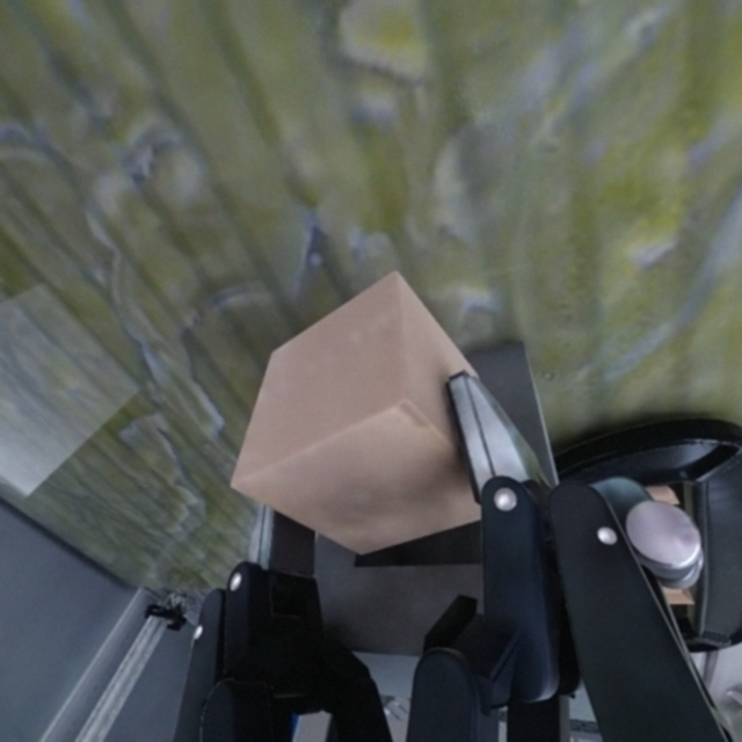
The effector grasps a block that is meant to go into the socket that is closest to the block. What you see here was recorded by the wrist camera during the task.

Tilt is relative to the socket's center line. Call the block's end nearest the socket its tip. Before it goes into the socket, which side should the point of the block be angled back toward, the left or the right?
It should be angled back toward the left.

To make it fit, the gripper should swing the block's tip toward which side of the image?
Left

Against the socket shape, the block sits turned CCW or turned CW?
CCW

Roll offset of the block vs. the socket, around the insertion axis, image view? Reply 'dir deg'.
ccw 6

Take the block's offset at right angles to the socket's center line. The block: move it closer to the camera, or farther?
Closer

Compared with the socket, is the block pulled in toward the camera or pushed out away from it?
Pushed out

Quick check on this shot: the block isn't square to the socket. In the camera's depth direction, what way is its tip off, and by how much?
Away from the camera, 4°
